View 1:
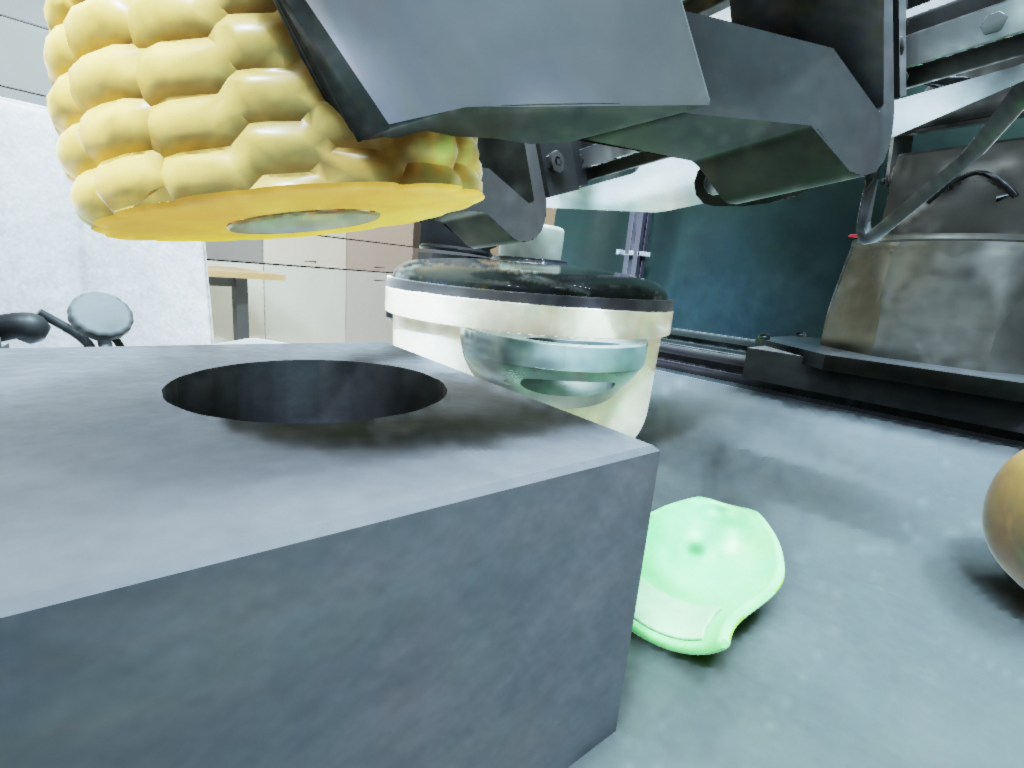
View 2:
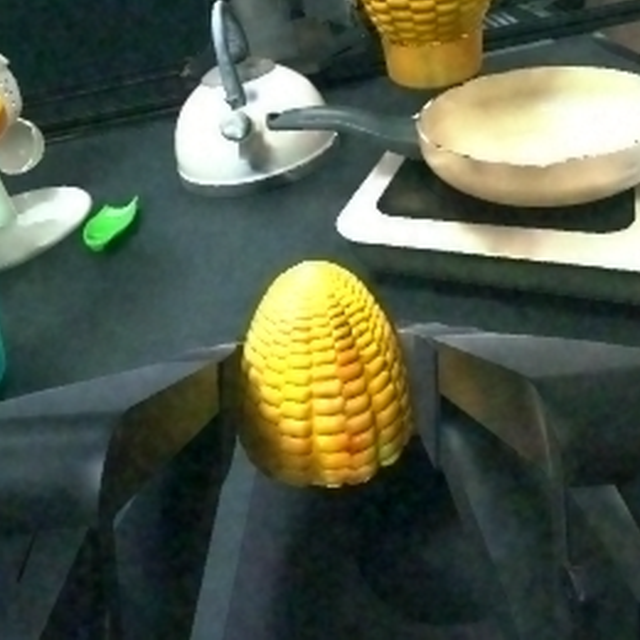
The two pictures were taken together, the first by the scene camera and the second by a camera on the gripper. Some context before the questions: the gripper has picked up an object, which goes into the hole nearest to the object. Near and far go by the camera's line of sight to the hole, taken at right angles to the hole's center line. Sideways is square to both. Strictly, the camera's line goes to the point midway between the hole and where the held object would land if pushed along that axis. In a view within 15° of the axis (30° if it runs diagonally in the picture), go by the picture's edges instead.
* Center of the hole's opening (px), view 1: (318, 384)
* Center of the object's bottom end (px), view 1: (310, 223)
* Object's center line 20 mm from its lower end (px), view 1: (267, 17)
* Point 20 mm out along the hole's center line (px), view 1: (318, 259)
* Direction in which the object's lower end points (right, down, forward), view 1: [0.12, 0.96, 0.24]
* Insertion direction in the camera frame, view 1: [-0.08, 0.97, 0.22]
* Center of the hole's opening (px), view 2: (438, 514)
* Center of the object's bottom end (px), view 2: (325, 419)
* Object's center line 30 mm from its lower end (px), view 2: (315, 300)
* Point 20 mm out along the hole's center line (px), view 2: (427, 454)
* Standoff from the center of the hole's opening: 23.9 mm
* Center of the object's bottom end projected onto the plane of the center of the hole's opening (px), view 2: (344, 488)
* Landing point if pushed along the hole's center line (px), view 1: (312, 428)

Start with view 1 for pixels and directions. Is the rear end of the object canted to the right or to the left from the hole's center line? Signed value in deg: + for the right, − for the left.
-11

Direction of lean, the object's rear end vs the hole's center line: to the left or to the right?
Left

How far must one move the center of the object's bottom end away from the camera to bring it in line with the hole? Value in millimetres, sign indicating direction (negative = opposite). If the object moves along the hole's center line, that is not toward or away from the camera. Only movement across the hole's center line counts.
23.0

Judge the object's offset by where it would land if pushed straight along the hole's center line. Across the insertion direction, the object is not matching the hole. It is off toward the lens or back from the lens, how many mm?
Toward the lens, 23.0 mm.

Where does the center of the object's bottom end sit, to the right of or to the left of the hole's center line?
Left

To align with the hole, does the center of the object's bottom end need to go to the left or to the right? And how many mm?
Right, 0.8 mm
